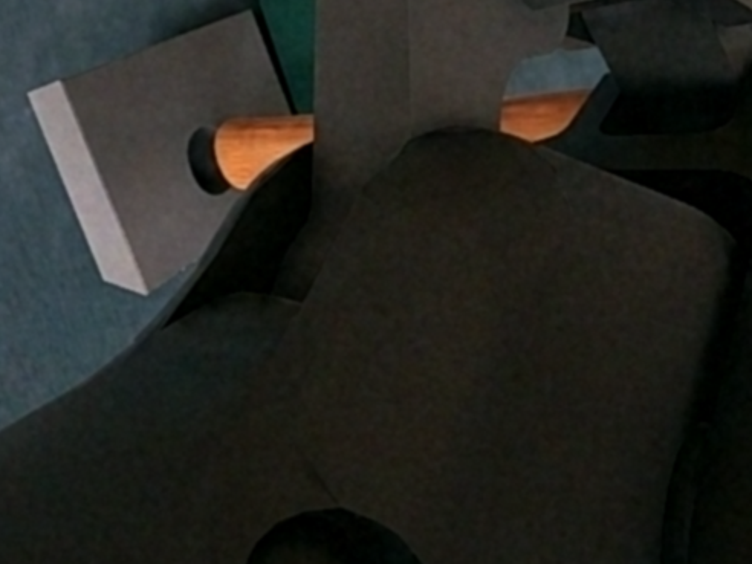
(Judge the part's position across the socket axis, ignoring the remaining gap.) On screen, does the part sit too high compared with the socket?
Yes
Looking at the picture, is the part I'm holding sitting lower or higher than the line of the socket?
higher
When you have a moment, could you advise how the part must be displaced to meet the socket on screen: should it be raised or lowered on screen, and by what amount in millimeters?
Lowered, 2.2 mm
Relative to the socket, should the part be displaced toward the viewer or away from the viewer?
Toward the viewer
